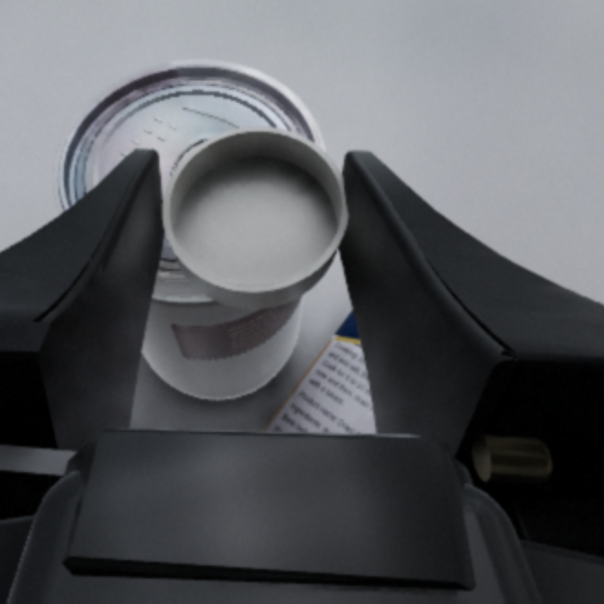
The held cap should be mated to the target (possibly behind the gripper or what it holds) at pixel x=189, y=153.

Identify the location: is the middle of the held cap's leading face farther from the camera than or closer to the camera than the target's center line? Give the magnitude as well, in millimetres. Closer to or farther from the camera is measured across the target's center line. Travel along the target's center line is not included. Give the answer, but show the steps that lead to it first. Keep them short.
Bottom at (255,227), target at (189,153)
Gap along the axis ≈ 8.3 mm
Pushed straight on, it lands at (255,244)
Its miss has a component of 97.9 px closer to the camera
Scale that way ≈ 3.31 px/mm
Offset = 97.9 / 3.31 = 29.6 mm
So: 29.6 mm closer

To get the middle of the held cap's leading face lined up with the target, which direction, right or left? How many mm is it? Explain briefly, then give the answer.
Bottom at (255,227), target at (189,153)
Gap along the axis ≈ 8.3 mm
Pushed straight on, it lands at (255,244)
Its miss has a component of 55.2 px right
Scale that way ≈ 3.95 px/mm
Offset = 55.2 / 3.95 = 14.0 mm
So: 14.0 mm left

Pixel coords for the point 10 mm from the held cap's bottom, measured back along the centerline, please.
(255,203)

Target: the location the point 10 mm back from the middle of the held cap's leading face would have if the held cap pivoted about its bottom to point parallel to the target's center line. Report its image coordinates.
(255,203)
